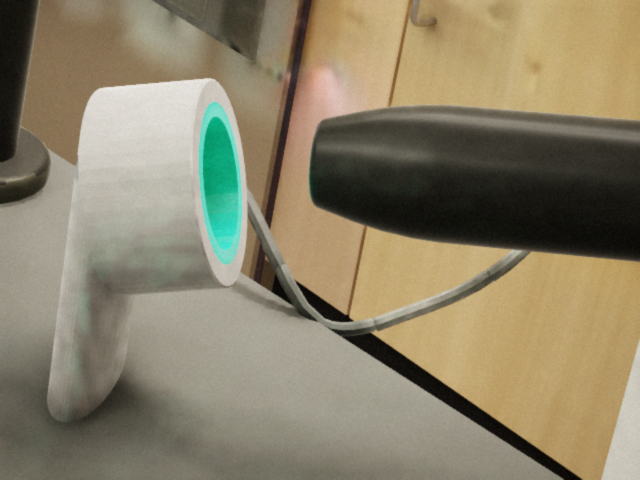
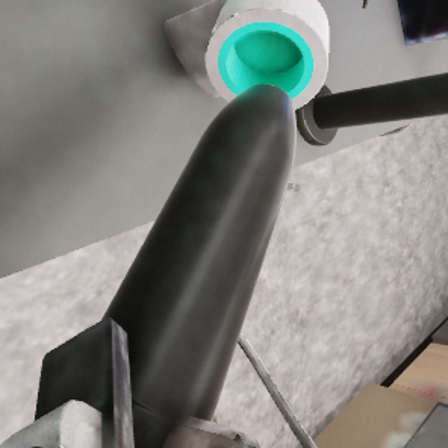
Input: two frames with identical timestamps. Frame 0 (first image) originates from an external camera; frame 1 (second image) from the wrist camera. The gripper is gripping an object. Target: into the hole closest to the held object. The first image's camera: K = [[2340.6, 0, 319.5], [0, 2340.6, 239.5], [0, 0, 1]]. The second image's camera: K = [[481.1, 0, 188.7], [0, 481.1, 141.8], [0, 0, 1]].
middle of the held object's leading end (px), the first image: x=315, y=162
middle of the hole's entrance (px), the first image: x=221, y=183
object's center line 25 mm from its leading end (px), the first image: x=403, y=170
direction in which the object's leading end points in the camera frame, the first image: [-0.98, -0.09, 0.16]
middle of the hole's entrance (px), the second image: x=264, y=65
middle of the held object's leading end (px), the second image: x=267, y=104
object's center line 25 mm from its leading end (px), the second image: x=251, y=141
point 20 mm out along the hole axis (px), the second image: x=259, y=88
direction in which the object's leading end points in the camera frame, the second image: [0.37, -0.66, 0.65]
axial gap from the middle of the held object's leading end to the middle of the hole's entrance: 27 mm
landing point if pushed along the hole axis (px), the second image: x=273, y=73
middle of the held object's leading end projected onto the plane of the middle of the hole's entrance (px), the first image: x=224, y=169
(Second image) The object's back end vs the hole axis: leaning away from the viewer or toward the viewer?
away
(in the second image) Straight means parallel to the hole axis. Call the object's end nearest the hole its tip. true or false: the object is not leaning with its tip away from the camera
true
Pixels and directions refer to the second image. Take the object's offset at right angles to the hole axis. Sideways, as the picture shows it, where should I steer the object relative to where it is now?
Further left
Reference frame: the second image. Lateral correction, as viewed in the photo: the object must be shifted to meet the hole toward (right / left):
Left
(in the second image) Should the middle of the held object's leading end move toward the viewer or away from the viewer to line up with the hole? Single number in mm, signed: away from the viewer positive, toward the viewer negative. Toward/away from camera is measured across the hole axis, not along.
-3
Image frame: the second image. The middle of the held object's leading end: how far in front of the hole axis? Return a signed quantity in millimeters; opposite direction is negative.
-3
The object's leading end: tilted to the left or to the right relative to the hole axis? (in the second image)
right
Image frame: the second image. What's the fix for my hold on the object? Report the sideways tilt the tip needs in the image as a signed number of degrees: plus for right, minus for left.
-8°
